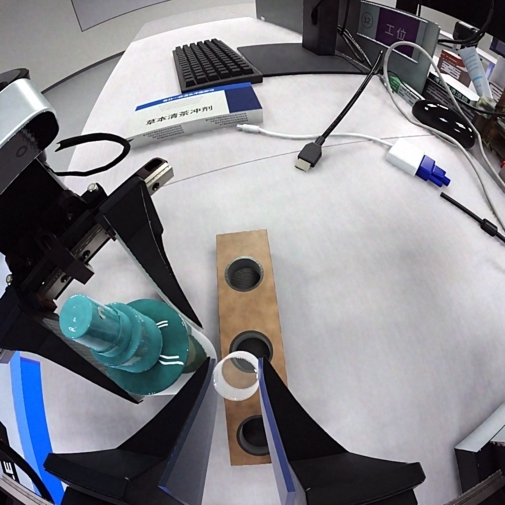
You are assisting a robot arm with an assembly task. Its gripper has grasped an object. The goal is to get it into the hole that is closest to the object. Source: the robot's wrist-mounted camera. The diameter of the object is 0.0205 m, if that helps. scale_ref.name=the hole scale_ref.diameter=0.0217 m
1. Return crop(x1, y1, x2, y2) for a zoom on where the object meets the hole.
crop(170, 280, 310, 420)
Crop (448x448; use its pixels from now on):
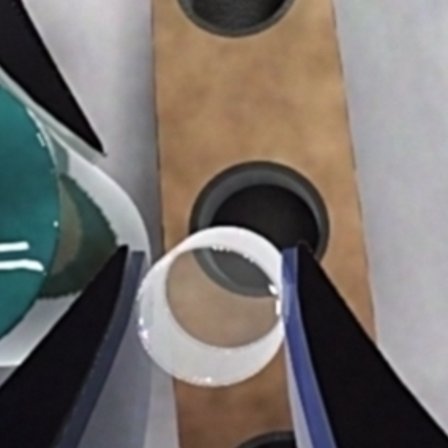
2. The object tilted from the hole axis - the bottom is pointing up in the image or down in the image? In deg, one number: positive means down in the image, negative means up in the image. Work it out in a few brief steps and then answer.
Bottom at (226, 290)
20 mm back along its center line: (213, 310)
If it were straight, that would be at (210, 284)
The difference has a component of 25.3 px down in the image
At about 7.27 px/mm, that's 25.3 / 7.27 = 3.5 mm
Its upper end leans asin(3.5 / 20) = 10° that way, so its bottom points up in the image
Final answer: -10
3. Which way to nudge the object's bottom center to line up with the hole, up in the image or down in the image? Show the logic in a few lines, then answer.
Bottom at (226, 290), hole at (258, 228)
Gap along the axis ≈ 15.2 mm
Pushed straight in, it lands at (235, 293)
Its miss has a component of 65.2 px down in the image
Scale that way ≈ 5.5 px/mm
Offset = 65.2 / 5.5 = 11.9 mm
Final answer: up
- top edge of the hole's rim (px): (258, 169)
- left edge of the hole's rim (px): (198, 228)
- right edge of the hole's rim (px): (320, 227)
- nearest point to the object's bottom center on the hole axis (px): (252, 217)
